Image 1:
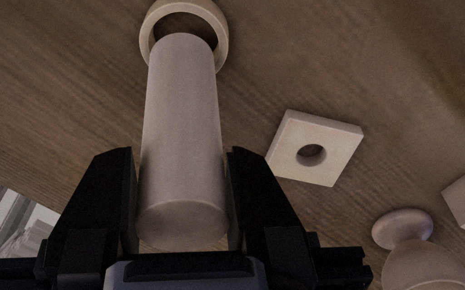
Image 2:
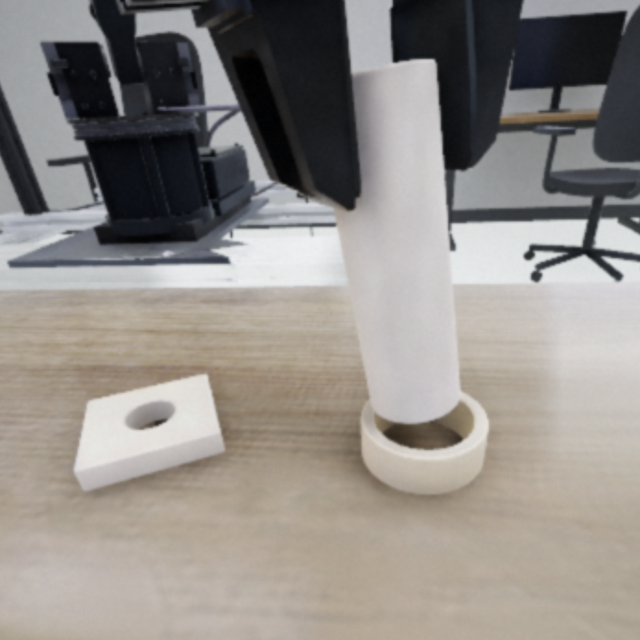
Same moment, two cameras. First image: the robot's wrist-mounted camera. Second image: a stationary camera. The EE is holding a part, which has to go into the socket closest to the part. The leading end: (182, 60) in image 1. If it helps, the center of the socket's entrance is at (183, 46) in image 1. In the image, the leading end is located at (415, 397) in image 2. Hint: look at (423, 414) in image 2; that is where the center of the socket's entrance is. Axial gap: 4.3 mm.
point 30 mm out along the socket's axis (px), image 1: (177, 80)
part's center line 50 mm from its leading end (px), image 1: (182, 137)
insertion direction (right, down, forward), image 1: [-0.01, -0.63, 0.77]
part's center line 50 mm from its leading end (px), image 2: (394, 246)
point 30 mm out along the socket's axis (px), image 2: (427, 332)
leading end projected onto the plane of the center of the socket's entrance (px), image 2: (414, 407)
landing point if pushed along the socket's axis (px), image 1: (182, 56)
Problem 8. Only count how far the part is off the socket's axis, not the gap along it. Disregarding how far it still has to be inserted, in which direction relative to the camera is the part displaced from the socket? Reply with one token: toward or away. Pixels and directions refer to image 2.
away
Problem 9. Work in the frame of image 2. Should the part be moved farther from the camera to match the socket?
No
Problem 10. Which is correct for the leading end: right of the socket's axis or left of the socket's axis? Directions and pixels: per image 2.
left
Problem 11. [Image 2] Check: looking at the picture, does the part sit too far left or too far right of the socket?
Too far left
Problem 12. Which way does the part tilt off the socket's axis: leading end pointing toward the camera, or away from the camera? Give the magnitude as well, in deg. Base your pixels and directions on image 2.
toward, 1 degree
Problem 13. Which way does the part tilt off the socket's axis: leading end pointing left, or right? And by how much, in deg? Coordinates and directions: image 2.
right, 8 degrees
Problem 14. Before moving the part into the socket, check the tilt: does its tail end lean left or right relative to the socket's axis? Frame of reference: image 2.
left
